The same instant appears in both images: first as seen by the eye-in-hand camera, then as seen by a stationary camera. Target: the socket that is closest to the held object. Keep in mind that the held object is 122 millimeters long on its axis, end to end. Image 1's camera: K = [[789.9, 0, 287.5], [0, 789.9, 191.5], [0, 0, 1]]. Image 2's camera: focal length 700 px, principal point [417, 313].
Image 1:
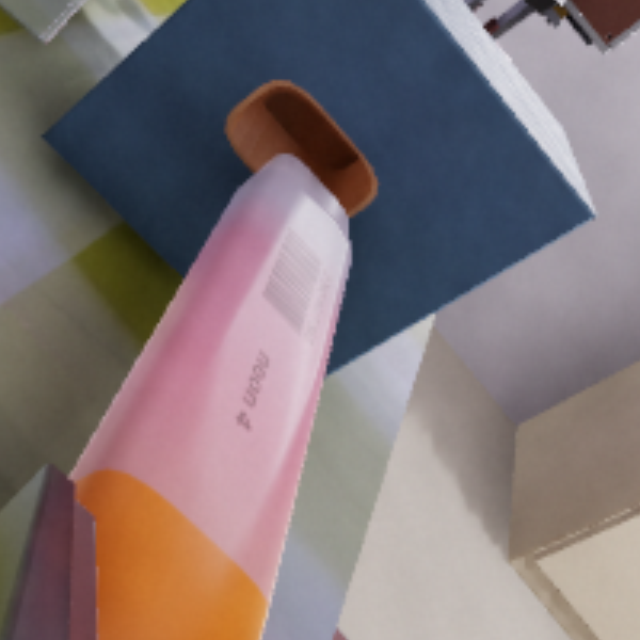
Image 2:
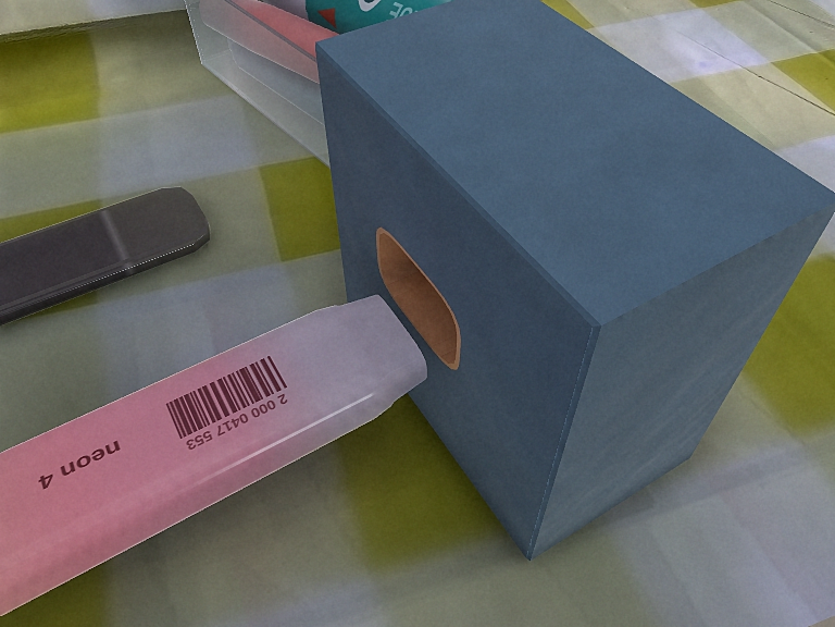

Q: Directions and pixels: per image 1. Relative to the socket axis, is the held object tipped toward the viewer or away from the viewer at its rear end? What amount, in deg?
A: away, 1°
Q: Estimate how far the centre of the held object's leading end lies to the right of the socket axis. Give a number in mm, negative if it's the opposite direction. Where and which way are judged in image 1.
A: 3
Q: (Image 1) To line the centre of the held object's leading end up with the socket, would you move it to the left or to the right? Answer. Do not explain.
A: left
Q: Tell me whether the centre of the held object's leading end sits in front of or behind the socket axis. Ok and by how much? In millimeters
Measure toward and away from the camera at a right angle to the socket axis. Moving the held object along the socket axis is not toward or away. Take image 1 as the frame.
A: behind, 5 mm
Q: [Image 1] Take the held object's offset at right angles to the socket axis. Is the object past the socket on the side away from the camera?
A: Yes
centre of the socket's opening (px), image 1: [301, 157]
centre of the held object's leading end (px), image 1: [304, 197]
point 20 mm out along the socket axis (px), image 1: [285, 201]
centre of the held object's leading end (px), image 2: [400, 335]
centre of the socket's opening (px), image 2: [415, 297]
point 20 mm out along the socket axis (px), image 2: [331, 336]
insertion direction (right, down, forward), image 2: [0.85, -0.40, 0.33]
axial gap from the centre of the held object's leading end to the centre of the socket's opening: 7 mm
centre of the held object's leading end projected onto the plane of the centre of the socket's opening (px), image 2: [429, 322]
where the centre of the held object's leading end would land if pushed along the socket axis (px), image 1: [309, 183]
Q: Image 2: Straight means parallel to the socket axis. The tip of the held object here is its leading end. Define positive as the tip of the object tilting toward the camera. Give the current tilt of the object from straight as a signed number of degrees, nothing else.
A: 2
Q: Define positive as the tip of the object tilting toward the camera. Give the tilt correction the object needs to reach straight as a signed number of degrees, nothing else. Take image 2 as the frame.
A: -2
